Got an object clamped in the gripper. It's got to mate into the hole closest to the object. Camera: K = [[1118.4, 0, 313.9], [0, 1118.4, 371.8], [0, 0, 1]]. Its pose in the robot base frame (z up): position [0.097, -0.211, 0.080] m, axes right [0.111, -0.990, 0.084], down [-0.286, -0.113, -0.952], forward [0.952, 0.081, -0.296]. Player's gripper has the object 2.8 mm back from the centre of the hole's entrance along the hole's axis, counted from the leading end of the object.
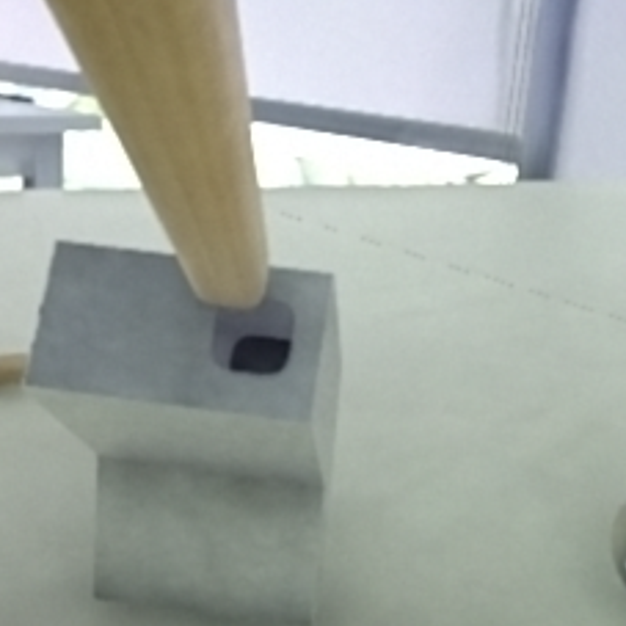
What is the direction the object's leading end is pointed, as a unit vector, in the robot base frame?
[0.91, 0.08, -0.40]

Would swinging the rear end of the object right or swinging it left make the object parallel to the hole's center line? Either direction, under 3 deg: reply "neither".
neither

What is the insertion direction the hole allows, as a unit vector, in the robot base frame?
[0.84, 0.00, -0.54]

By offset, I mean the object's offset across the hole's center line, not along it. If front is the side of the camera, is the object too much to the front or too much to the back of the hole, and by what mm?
Too much to the back, 6.1 mm.

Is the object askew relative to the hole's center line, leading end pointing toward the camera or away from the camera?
Away

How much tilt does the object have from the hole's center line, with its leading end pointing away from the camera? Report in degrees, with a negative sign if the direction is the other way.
10

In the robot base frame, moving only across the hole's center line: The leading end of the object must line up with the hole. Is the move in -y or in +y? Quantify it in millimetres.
-y, 2.6 mm

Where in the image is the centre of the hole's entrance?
(252, 334)

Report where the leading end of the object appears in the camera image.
(233, 274)

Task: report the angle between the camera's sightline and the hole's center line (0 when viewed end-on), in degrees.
19 deg

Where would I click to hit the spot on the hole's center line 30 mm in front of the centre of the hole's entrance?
(215, 219)

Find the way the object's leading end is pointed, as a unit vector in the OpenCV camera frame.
[-0.01, 0.11, 0.99]

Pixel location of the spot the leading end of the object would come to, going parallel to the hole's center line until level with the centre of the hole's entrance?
(236, 284)
